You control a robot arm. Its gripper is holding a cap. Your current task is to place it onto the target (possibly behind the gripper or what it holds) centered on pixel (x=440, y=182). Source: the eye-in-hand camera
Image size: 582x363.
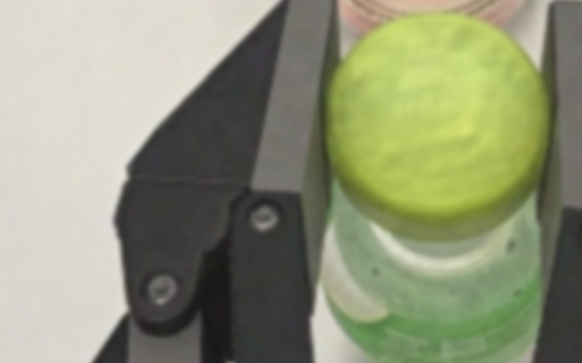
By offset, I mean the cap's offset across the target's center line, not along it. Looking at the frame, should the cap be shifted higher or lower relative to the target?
Higher
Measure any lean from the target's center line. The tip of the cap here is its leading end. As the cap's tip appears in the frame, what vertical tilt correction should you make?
Tip tilted up
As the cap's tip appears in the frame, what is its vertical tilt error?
Tip tilted down
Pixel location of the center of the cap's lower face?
[436, 137]
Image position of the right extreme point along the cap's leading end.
[547, 134]
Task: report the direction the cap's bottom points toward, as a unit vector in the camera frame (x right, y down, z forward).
[0.11, 0.39, 0.91]
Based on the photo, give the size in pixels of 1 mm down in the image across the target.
5.1
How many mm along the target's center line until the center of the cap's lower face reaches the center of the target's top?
Can't tell exactly when looking along the axis: about 47 to 69 mm. A side view would help.
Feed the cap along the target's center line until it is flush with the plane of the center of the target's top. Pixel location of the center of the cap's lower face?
[442, 214]
